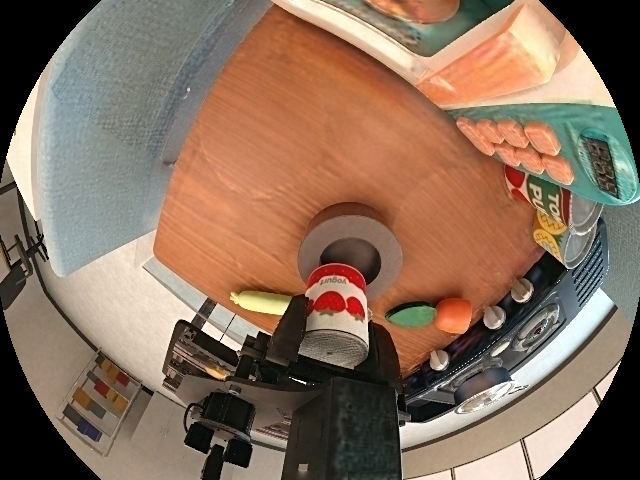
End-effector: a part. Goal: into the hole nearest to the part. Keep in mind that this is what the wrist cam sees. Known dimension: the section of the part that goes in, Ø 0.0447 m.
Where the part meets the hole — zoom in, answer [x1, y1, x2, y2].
[240, 220, 440, 420]
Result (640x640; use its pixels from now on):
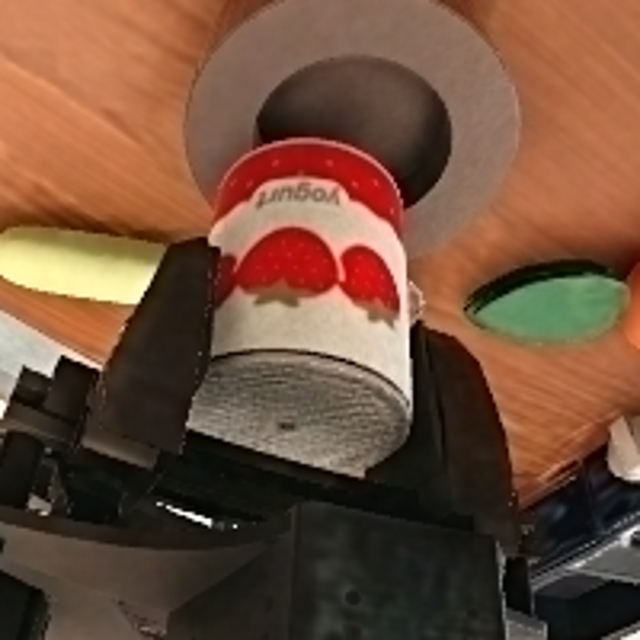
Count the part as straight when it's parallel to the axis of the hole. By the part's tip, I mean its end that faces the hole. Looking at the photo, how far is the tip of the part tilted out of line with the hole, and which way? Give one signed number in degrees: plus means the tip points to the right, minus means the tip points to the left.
2°
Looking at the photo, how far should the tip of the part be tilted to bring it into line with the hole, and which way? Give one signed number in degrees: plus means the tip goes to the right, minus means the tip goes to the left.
-2°
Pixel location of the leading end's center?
x=309, y=208
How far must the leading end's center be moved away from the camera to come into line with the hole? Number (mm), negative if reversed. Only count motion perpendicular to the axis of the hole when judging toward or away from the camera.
-15
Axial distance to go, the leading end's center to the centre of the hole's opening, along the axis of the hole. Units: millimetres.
5 mm
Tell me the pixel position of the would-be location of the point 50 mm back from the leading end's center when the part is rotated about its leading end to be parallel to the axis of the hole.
x=303, y=369
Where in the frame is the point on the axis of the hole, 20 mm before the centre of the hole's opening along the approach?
x=356, y=197
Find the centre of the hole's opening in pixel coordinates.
x=353, y=146
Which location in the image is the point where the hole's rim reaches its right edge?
x=452, y=143
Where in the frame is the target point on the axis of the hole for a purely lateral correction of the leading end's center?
x=353, y=156
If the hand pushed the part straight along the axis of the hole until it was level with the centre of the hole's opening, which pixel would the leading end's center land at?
x=310, y=197
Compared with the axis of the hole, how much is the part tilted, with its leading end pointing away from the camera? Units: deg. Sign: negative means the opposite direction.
-4
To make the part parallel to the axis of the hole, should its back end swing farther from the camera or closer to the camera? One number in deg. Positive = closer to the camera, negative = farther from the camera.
4
